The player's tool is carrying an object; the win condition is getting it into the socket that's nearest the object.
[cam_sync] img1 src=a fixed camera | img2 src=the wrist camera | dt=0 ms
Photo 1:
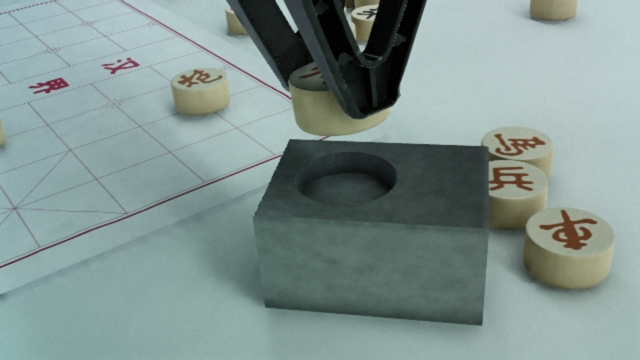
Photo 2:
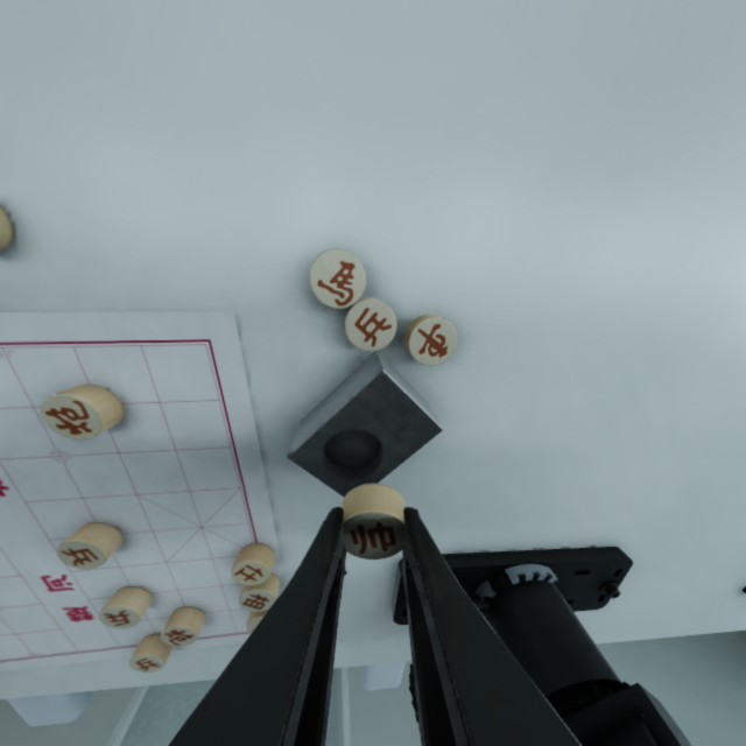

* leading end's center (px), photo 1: (343, 116)
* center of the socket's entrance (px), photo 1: (345, 177)
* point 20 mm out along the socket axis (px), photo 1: (342, 114)
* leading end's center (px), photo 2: (373, 505)
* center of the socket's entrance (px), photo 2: (352, 455)
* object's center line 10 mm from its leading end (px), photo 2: (373, 530)
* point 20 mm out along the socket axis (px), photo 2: (353, 488)
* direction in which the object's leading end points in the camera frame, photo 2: [0.00, -0.38, 0.92]
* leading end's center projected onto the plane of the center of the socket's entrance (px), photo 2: (368, 463)
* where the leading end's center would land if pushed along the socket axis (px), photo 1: (347, 194)
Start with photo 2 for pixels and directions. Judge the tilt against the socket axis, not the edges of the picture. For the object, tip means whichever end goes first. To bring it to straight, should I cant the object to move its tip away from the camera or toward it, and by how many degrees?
Tip away from the camera, 2°
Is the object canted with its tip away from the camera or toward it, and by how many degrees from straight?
Tip toward the camera, 2°
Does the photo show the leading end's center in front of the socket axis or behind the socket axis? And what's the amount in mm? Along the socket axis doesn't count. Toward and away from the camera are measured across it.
behind, 5.4 mm
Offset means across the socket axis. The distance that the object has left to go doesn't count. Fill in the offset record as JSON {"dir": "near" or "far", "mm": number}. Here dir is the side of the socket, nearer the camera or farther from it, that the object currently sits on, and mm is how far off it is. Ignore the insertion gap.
{"dir": "far", "mm": 5.4}
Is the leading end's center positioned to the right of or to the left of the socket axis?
right
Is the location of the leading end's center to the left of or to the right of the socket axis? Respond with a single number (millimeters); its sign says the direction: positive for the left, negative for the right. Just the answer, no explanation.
-7.4
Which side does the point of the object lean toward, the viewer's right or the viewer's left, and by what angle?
The viewer's right, 5°
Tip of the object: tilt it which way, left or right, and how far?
5° to the left
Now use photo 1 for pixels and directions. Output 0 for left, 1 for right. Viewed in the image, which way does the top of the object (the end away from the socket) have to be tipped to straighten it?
1
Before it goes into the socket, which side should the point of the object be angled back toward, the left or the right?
It should be angled back toward the left.
